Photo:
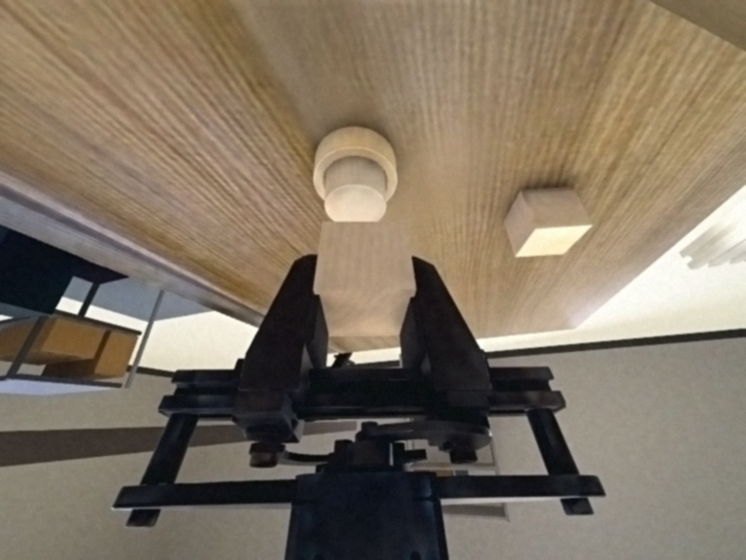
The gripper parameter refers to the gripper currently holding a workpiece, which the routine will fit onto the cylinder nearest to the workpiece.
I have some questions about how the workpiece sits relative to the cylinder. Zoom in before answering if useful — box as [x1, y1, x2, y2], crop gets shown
[220, 80, 520, 380]
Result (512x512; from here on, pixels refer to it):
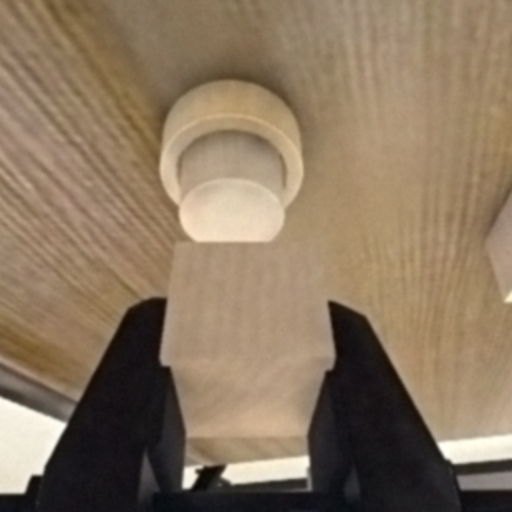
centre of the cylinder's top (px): [232, 220]
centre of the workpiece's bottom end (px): [247, 291]
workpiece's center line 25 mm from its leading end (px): [248, 383]
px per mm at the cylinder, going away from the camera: 2.5
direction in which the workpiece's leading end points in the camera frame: [-0.02, -0.79, 0.61]
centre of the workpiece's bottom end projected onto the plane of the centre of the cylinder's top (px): [246, 193]
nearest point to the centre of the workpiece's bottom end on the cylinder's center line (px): [231, 313]
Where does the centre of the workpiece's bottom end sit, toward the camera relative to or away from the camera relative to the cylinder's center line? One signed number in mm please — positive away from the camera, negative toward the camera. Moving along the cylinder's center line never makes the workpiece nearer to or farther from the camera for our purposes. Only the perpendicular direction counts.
-10
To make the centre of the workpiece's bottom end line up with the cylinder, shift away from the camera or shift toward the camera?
away
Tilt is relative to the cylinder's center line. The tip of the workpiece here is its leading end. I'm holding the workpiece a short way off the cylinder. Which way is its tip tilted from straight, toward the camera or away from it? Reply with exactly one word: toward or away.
away
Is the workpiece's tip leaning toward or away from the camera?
It's leaning away from the camera.
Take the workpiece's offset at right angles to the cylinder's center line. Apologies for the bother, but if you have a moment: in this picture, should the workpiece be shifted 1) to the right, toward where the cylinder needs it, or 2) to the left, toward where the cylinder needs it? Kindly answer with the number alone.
2
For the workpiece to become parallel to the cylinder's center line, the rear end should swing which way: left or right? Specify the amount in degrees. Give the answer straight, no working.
right, 1°
